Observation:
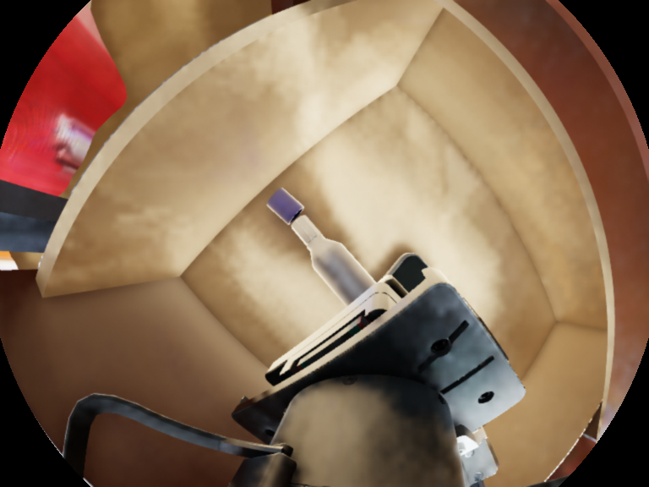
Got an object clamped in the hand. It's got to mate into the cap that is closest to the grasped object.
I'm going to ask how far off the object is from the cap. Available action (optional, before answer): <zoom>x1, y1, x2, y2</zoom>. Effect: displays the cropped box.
<zoom>260, 170, 360, 270</zoom>
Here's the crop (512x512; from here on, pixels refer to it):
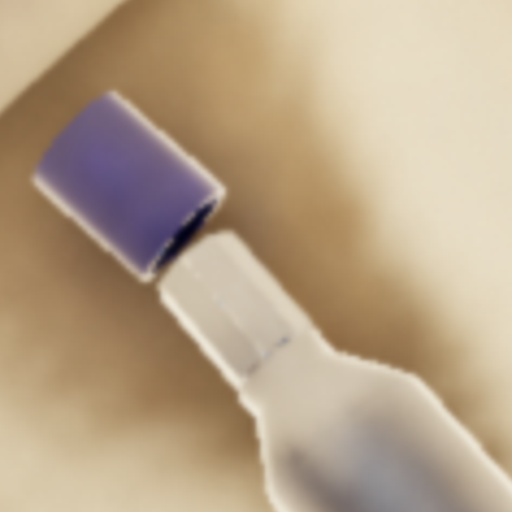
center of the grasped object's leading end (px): (196, 265)
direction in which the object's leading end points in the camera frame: [-0.64, -0.73, 0.22]
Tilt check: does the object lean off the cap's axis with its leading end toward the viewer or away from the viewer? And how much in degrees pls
away, 15 deg
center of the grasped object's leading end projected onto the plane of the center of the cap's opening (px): (171, 242)
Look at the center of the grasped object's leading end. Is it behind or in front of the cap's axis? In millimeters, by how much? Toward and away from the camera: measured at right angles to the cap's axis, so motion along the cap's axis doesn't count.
Hard to tell from this view: somewhere between 13.0 mm in front and 7.0 mm behind. A closer look or another angle would help.
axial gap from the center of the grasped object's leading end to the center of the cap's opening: 4.8 mm
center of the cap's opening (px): (184, 235)
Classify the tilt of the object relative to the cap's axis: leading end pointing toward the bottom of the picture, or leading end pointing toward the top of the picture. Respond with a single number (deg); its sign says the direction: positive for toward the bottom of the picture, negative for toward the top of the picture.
-7
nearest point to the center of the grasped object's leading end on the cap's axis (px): (208, 256)
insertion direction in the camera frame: [-0.75, -0.66, -0.04]
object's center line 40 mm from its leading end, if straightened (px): (408, 452)
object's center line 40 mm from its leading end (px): (381, 479)
